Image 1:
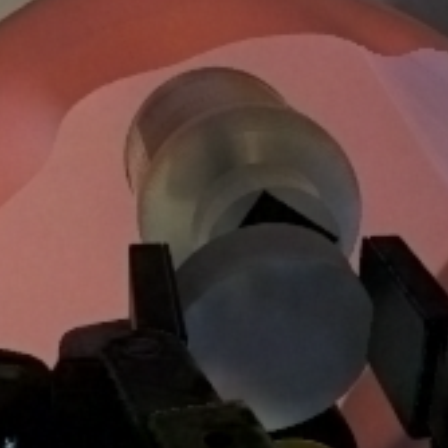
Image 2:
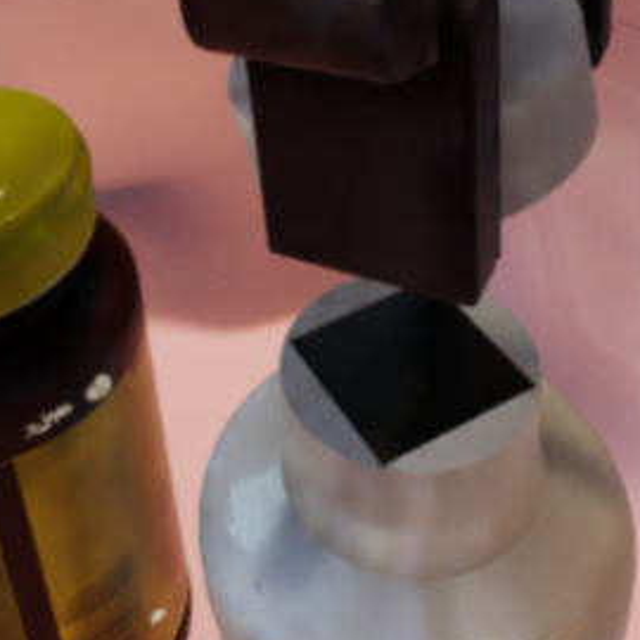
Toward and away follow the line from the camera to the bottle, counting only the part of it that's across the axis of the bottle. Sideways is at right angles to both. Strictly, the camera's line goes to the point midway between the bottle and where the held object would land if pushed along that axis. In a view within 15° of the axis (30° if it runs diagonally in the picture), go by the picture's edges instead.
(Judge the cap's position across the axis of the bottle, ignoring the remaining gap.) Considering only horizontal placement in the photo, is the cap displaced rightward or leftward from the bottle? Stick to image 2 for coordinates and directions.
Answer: It's displaced rightward.
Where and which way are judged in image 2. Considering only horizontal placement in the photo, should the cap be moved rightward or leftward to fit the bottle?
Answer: It should be moved leftward.
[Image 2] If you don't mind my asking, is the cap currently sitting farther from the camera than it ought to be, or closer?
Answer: farther
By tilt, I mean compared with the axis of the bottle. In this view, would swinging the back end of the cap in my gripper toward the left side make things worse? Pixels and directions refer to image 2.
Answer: Yes
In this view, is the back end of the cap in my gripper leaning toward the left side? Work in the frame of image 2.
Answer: Yes
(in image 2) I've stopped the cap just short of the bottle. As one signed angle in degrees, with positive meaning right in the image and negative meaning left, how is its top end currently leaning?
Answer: -11°
